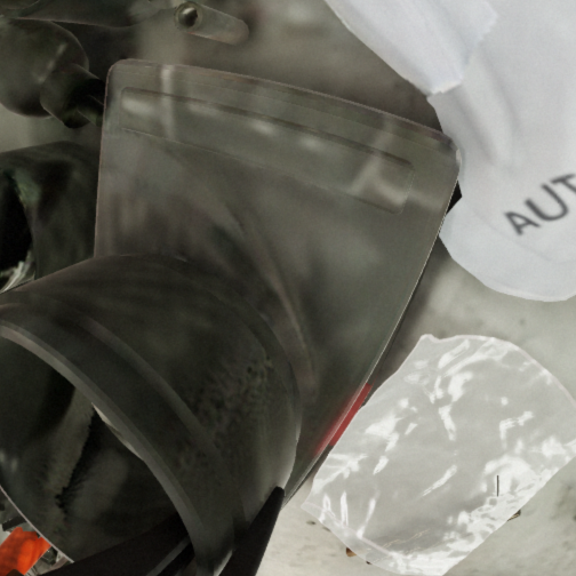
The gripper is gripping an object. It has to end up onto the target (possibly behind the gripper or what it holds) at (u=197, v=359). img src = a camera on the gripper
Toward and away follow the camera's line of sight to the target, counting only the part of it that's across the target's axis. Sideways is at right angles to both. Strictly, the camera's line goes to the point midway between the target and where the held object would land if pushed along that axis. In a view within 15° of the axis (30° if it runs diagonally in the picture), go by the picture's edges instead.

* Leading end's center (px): [165, 389]
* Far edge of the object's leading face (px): [111, 438]
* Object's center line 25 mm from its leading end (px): [127, 422]
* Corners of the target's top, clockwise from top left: [106, 67], [454, 154], [250, 538], [88, 431]
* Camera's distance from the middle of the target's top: 16.3 cm
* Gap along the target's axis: 10.1 mm
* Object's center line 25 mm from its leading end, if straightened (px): [126, 424]
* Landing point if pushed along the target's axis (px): [178, 376]
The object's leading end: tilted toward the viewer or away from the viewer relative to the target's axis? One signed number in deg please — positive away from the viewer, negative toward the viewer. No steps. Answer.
3
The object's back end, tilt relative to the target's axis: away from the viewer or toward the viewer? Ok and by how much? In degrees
3 degrees toward
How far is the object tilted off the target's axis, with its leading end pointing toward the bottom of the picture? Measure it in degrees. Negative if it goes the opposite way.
1
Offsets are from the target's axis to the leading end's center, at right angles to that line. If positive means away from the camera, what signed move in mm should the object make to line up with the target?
-16.1 mm
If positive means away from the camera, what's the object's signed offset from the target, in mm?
+16.1 mm
